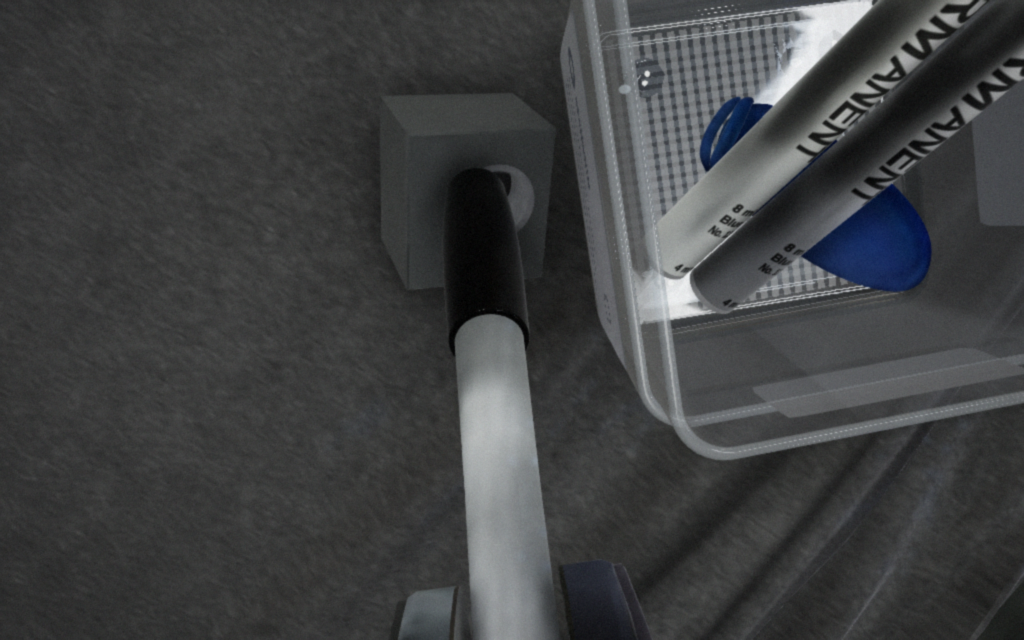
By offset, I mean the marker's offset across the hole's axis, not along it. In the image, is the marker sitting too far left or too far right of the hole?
Left
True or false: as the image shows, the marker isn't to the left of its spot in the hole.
False
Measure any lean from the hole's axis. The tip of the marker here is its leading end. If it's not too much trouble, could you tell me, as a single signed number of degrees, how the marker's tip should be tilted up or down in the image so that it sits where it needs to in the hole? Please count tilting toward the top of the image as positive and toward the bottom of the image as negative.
-7°
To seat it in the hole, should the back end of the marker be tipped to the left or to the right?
right
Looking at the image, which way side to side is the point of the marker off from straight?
Right
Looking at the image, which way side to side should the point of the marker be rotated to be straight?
Left
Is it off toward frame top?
Yes
